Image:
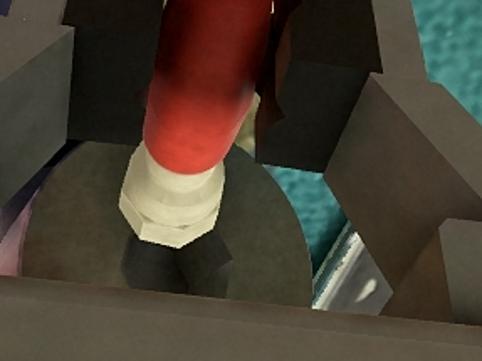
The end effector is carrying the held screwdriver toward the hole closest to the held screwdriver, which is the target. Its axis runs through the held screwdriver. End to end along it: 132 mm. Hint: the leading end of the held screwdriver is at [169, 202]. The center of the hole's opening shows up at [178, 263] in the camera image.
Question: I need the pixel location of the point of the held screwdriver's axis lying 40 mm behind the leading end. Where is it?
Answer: [211, 42]
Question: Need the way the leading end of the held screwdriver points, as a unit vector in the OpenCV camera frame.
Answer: [-0.20, 0.64, 0.74]
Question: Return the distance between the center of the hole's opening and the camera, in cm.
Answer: 13.0 cm
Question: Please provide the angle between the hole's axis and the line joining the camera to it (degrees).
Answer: 26°
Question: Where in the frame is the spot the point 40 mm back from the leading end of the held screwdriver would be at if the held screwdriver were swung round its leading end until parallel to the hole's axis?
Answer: [290, 97]
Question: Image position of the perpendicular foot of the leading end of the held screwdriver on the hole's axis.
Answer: [187, 257]
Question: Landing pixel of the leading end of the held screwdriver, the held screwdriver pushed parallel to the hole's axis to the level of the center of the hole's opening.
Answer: [160, 209]
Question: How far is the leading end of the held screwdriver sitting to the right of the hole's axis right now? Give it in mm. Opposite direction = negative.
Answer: -3.4
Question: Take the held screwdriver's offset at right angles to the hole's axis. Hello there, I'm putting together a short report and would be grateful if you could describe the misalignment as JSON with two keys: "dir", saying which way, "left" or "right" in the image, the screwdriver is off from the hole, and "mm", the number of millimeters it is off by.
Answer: {"dir": "left", "mm": 3.4}
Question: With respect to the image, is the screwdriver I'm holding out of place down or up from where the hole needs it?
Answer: up
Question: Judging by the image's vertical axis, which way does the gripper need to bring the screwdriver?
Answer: Down
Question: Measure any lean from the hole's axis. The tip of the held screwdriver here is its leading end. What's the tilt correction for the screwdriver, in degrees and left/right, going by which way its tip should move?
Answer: 14° left
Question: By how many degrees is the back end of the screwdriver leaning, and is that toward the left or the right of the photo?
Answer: 14°, toward the left.
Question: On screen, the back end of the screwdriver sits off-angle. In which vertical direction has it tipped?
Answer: Up
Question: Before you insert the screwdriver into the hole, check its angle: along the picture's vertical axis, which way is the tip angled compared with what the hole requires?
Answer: Down
